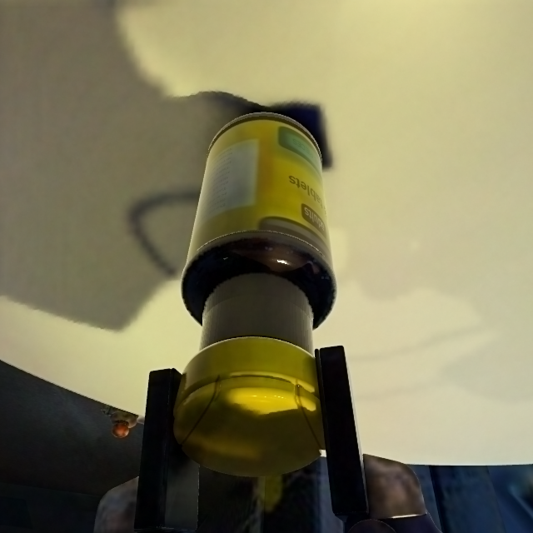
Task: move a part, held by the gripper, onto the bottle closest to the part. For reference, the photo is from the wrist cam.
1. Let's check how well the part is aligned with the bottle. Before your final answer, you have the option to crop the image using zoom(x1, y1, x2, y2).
zoom(120, 260, 350, 490)
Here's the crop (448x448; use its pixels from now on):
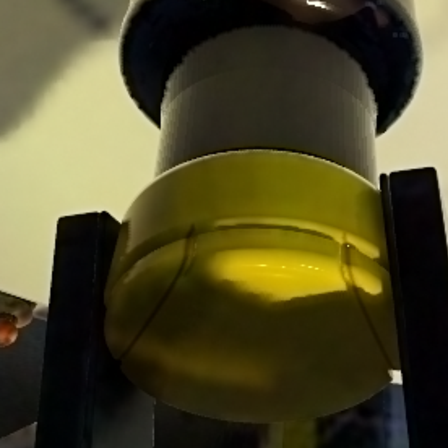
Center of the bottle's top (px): (264, 216)
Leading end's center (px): (262, 246)
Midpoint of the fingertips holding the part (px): (257, 208)
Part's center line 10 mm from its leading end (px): (260, 309)
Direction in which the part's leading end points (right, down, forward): [0.01, -0.62, 0.78]
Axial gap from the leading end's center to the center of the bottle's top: 3.7 mm
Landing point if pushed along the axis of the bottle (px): (263, 223)
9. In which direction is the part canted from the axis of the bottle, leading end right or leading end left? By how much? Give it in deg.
Left, 1 degree
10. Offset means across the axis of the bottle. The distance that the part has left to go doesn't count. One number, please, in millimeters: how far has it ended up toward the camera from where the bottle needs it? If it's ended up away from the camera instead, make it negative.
-2.1 mm
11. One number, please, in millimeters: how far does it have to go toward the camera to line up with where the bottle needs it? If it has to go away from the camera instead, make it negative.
+2.1 mm
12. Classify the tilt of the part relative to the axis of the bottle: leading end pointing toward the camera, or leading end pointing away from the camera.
Away
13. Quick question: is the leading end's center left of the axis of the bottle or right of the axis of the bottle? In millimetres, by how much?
Left, 0.1 mm
